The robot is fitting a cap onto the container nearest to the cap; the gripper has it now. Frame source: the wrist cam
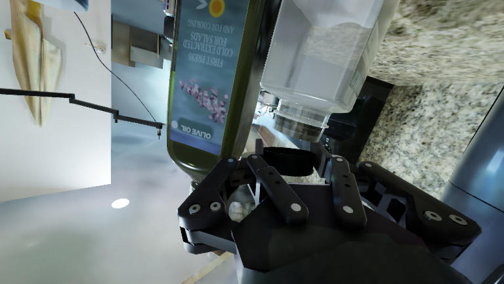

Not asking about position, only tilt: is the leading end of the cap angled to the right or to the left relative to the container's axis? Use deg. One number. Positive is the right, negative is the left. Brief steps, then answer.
Leading end at [287, 150]
10 mm back along its center line: [286, 159]
If it were straight, that would be at [284, 159]
The difference has a component of 2.2 px to the right
At about 0.98 px/mm, that's 2.2 / 0.98 = 2.2 mm
Its rear end leans asin(2.2 / 10) = 13° that way, so its leading end points to the left
Final answer: -13
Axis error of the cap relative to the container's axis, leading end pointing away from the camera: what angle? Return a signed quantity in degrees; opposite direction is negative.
8
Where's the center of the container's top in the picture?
[294, 133]
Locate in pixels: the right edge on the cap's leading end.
[315, 153]
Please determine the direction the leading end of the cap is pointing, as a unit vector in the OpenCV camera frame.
[0.07, -0.99, -0.09]
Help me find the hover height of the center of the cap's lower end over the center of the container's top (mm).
17.4
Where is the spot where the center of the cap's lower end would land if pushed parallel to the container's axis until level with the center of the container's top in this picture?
[292, 134]
